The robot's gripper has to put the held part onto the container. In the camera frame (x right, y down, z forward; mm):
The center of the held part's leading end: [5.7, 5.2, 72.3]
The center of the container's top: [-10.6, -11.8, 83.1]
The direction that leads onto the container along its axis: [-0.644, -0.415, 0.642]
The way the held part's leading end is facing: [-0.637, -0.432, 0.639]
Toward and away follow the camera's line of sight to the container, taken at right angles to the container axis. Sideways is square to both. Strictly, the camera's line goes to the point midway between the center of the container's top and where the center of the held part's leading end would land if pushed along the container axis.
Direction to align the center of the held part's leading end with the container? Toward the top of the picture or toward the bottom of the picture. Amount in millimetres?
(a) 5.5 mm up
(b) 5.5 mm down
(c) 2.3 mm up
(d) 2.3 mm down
a
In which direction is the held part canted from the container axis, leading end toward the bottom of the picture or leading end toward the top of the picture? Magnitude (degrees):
Up, 1°
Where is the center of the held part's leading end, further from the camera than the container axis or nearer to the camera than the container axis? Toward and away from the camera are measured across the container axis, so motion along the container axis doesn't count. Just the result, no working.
Further
